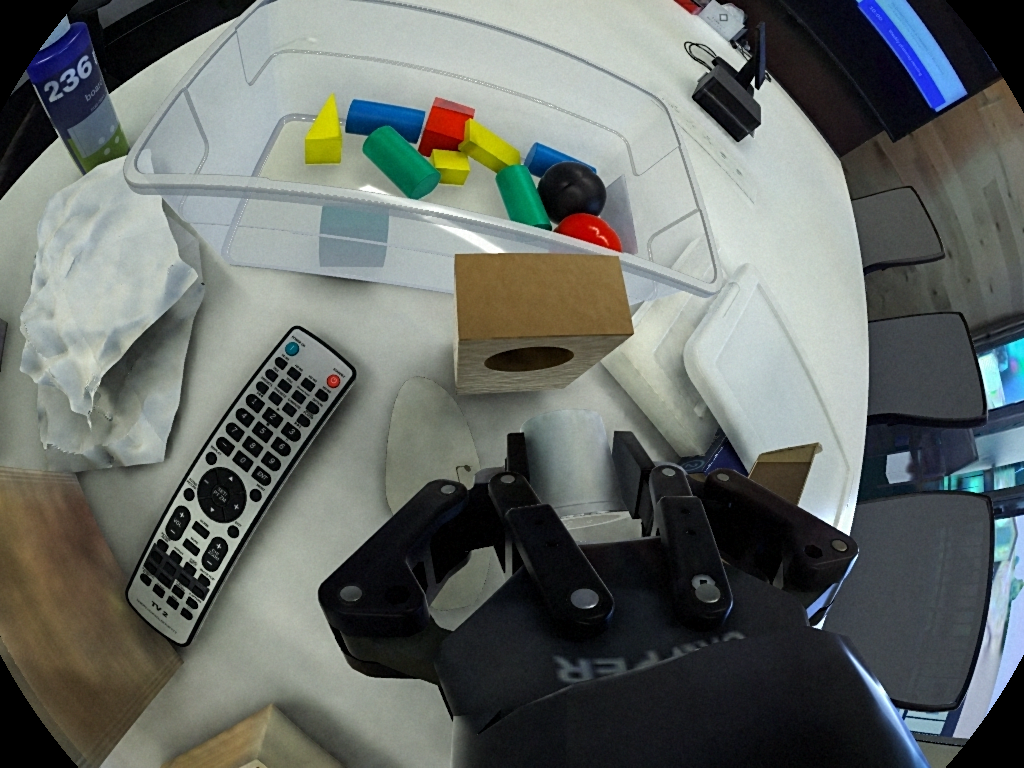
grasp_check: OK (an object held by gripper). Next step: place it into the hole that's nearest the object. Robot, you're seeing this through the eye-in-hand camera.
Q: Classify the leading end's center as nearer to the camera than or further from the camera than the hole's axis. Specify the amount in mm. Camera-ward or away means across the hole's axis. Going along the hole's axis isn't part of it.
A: nearer, 4.0 mm

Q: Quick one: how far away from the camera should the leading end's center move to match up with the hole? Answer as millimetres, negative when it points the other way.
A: +4.0

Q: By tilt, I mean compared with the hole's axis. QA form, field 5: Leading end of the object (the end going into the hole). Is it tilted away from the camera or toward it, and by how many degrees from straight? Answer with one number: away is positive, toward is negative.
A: 15°

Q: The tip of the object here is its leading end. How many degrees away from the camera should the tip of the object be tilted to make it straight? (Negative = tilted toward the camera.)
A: -15°

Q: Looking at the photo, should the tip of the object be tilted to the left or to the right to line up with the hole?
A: To the right.

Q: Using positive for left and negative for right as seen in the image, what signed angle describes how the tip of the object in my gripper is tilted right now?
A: 2°
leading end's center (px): (560, 424)
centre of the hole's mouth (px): (529, 360)
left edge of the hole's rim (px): (484, 365)
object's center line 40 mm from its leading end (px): (573, 512)
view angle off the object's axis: 70°
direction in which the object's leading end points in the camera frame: [-0.09, -0.89, 0.45]
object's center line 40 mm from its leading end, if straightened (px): (569, 513)
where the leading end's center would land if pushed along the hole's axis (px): (552, 355)
